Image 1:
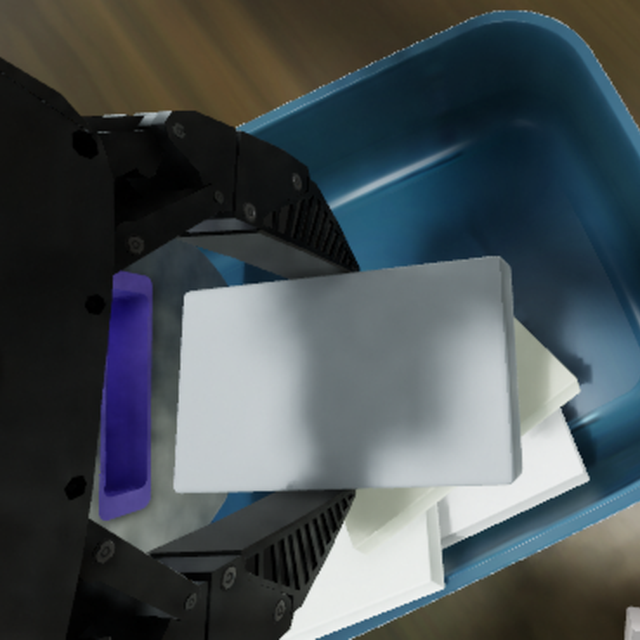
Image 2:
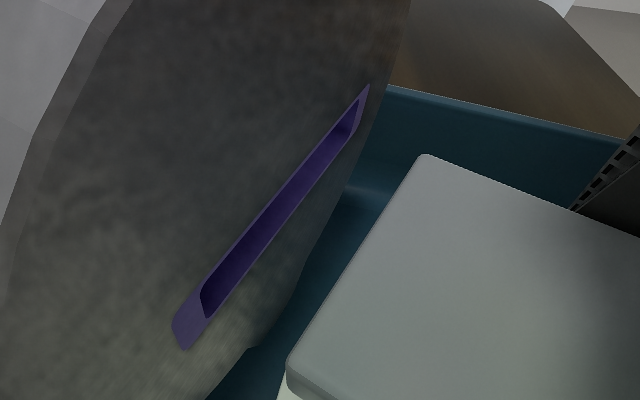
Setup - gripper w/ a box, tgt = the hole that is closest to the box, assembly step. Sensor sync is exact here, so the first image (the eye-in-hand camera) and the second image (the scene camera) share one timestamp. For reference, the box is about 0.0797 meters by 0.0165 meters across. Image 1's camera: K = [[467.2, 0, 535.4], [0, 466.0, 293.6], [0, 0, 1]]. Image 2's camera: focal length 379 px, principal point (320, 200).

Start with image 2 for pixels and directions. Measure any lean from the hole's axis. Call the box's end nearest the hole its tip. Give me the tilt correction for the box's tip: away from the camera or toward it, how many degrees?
Toward the camera, 7°
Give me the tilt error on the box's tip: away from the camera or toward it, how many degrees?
Away from the camera, 7°
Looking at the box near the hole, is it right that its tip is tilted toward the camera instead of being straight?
No
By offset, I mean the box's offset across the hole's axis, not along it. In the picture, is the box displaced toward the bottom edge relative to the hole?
Yes
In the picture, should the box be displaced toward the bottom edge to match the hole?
No
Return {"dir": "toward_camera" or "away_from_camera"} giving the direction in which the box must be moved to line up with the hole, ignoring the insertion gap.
{"dir": "toward_camera"}
